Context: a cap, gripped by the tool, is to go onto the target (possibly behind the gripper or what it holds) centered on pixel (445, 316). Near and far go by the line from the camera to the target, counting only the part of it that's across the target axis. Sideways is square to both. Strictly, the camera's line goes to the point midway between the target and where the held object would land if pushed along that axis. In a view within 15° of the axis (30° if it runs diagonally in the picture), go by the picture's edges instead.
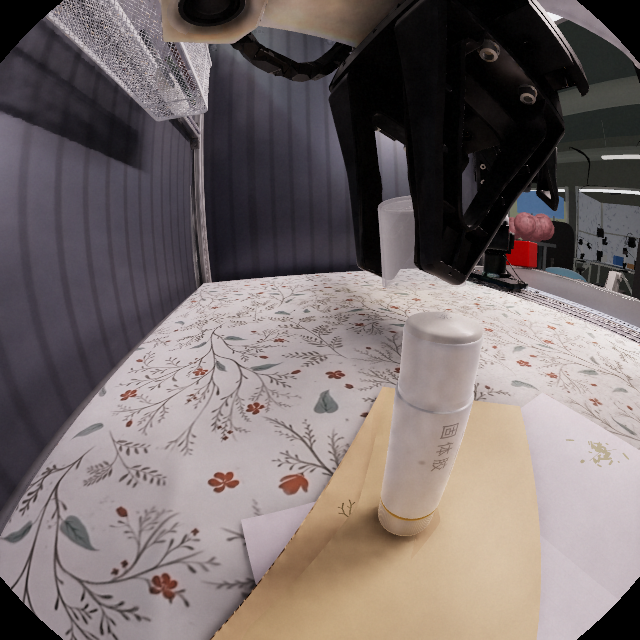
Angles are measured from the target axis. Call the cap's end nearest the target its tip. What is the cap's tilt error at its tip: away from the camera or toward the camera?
The tip is off by 4° toward the camera.

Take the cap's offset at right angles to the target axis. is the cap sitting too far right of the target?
no

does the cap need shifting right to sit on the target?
yes

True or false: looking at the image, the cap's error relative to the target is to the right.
False

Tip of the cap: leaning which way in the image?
Right

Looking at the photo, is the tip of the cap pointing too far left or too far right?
It's pointing too far right.

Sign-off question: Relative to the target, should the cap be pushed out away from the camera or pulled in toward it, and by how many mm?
In toward the camera, 9.1 mm
